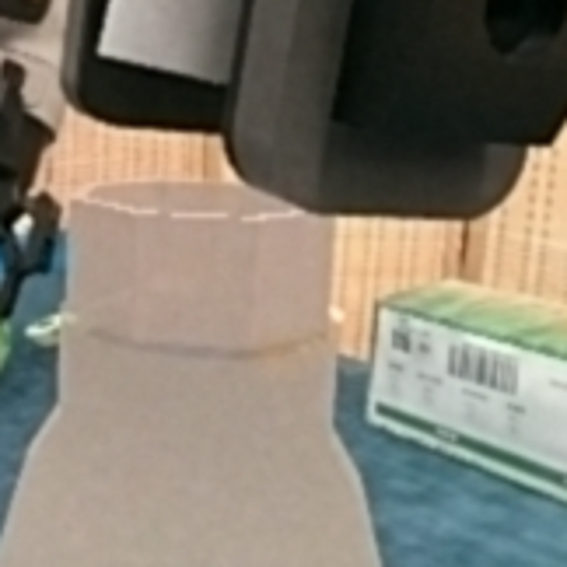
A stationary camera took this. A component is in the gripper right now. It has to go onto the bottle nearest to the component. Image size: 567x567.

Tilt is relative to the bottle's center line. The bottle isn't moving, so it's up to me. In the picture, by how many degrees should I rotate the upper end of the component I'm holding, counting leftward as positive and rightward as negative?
12°

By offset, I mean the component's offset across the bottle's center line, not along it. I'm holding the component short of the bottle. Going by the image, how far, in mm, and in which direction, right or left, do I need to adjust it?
5 mm, left

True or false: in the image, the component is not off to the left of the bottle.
True

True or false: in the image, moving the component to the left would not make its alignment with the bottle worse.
True
